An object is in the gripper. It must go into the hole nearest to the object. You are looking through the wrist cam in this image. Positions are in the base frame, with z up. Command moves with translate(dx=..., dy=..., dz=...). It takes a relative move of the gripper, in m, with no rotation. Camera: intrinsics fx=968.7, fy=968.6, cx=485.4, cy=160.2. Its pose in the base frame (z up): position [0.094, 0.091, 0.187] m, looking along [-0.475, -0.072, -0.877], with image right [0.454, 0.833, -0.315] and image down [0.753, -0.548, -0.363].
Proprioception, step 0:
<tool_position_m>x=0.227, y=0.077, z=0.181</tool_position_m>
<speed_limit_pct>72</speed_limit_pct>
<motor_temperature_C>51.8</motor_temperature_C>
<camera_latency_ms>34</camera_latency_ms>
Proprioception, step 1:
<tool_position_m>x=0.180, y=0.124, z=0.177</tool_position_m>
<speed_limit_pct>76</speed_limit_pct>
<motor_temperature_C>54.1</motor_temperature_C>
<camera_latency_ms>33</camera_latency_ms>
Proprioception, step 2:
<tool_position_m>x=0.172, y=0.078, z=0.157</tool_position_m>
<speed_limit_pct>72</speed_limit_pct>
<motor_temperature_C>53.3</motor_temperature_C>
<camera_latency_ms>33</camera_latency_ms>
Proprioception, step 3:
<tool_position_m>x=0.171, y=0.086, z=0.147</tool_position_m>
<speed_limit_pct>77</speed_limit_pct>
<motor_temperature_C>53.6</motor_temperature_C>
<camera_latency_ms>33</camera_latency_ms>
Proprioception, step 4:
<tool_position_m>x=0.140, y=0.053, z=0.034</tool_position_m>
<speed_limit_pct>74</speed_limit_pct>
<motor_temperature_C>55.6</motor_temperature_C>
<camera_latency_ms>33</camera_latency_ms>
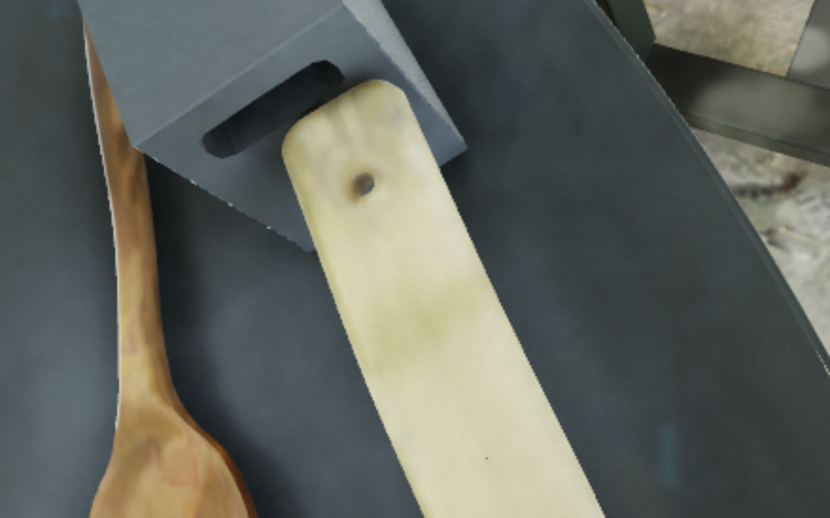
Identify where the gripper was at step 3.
x=0.171, y=0.086, z=0.147
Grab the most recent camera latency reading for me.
33 ms
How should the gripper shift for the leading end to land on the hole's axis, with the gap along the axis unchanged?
translate(dx=0.000, dy=-0.009, dz=0.006)
